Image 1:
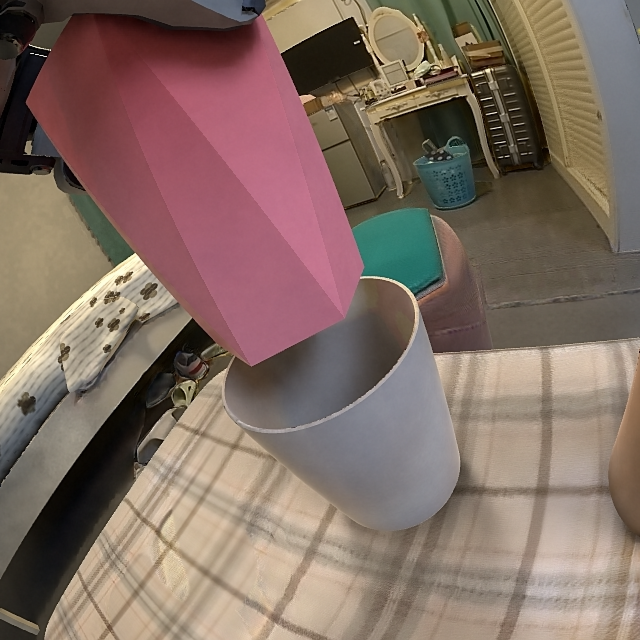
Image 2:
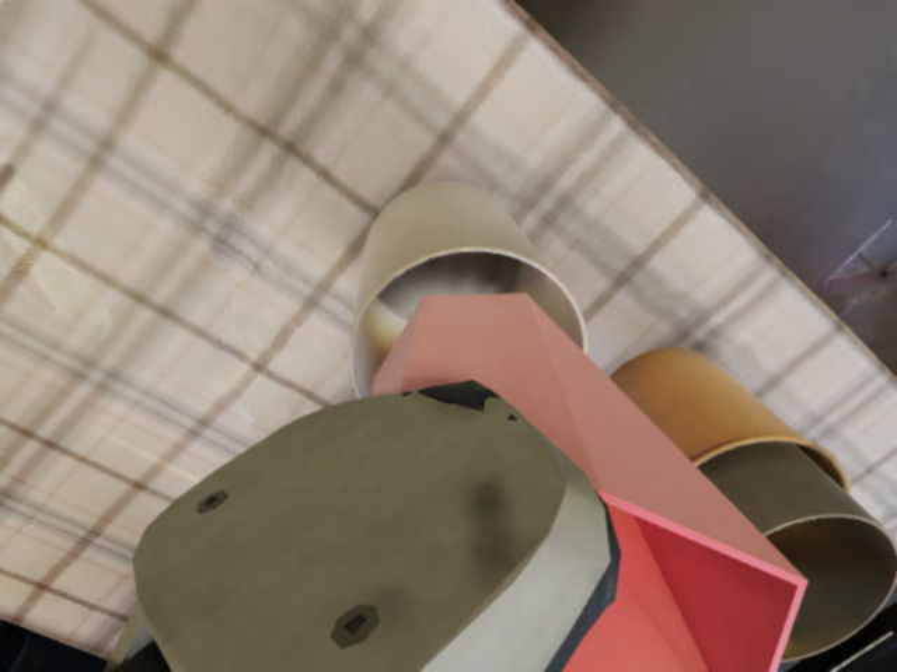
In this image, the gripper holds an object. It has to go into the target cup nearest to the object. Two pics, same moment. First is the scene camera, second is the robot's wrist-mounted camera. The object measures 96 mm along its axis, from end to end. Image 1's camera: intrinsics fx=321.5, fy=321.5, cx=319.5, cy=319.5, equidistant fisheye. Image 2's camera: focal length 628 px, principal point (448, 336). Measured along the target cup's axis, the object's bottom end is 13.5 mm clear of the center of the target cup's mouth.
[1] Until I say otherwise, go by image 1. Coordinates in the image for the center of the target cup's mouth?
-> (311, 341)
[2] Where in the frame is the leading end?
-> (288, 306)
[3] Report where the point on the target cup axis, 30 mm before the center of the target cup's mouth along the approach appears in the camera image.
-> (265, 266)
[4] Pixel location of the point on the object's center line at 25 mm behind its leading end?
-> (249, 239)
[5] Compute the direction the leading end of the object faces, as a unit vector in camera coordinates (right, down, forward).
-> [0.43, 0.77, 0.47]
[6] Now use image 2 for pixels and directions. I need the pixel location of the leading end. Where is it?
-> (472, 373)
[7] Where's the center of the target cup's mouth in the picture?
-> (469, 361)
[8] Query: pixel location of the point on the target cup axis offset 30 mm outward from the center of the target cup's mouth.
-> (484, 417)
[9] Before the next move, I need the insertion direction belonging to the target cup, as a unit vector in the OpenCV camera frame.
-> [-0.10, -0.45, 0.89]
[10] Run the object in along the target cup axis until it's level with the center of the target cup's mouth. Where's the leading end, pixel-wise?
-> (466, 350)
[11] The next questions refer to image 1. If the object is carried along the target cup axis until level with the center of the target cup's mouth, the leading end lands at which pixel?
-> (307, 336)
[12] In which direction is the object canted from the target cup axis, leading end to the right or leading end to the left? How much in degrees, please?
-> Left, 1°
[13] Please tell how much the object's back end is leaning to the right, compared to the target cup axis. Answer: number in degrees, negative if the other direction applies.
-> 1
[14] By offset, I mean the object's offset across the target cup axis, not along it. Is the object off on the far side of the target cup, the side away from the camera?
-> Yes
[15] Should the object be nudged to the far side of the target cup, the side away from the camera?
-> No
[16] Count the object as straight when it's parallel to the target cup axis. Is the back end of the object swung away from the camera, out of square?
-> Yes
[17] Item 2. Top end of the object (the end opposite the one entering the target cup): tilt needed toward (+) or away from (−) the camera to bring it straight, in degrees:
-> 2°
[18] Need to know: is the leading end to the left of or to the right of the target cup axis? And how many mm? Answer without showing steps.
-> 0 mm
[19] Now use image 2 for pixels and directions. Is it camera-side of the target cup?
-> Yes.
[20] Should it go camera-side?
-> No.
